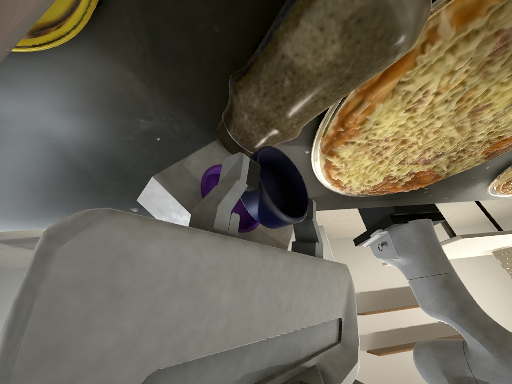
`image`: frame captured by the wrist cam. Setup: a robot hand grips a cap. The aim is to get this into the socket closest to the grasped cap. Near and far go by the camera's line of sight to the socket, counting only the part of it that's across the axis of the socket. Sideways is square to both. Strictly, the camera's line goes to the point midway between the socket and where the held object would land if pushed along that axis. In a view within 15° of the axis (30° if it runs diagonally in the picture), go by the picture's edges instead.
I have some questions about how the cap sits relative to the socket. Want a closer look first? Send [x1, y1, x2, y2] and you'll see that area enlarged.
[150, 100, 340, 290]
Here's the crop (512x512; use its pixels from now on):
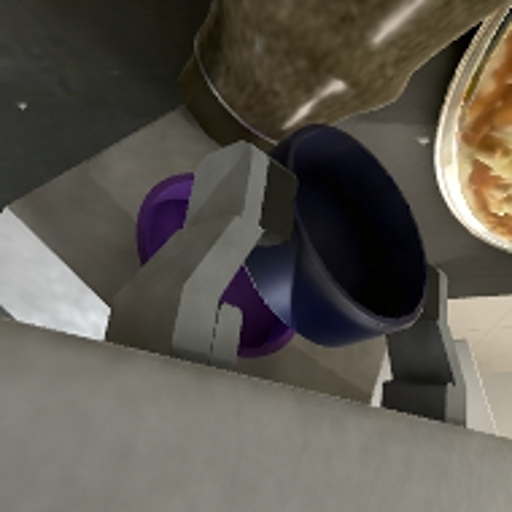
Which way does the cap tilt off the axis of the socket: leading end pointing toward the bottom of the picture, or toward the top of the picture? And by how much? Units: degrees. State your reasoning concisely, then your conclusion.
Leading end at [309, 250]
20 mm back along its center line: [365, 220]
If it were straight, that would be at [362, 213]
The difference has a component of 6.8 px toward the bottom of the picture
At about 3.93 px/mm, that's 6.8 / 3.93 = 1.7 mm
Its back end leans asin(1.7 / 20) = 5° that way, so its leading end points toward the top of the picture
Answer: 5° up
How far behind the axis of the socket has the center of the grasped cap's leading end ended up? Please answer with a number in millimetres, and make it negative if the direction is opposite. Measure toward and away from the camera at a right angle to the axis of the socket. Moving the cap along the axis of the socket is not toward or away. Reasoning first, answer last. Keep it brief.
Leading end at [309, 250], socket at [229, 259]
Gap along the axis ≈ 32.8 mm
Pushed straight in, it lands at [238, 298]
Its miss has a component of 15.8 px toward the viewer
Scale that way ≈ 2.15 px/mm
Offset = 15.8 / 2.15 = 7.3 mm
Answer: -7.3
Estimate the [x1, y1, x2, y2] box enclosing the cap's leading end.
[230, 161, 372, 348]
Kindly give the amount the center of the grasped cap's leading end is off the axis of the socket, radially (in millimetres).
13.7
